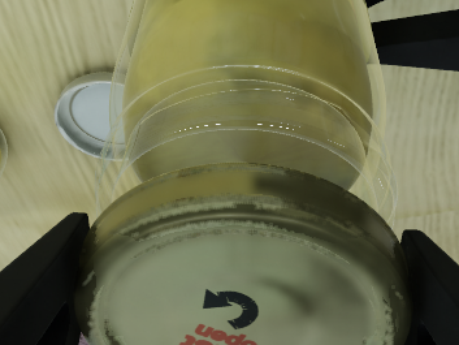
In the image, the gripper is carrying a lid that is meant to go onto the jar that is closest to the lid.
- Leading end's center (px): x=241, y=282
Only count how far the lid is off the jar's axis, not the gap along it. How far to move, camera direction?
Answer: 10 mm toward the camera.
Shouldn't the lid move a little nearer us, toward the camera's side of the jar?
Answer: Yes
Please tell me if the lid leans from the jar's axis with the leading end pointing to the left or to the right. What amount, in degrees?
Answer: 0 degrees
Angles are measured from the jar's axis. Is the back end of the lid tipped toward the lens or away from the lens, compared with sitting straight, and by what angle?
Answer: Toward the lens, 7°
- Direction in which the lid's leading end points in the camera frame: [0.05, -0.50, 0.86]
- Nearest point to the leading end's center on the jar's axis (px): x=242, y=249
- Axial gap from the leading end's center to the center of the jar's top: 0.004 m
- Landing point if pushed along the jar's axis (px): x=242, y=259
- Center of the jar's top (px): x=243, y=226
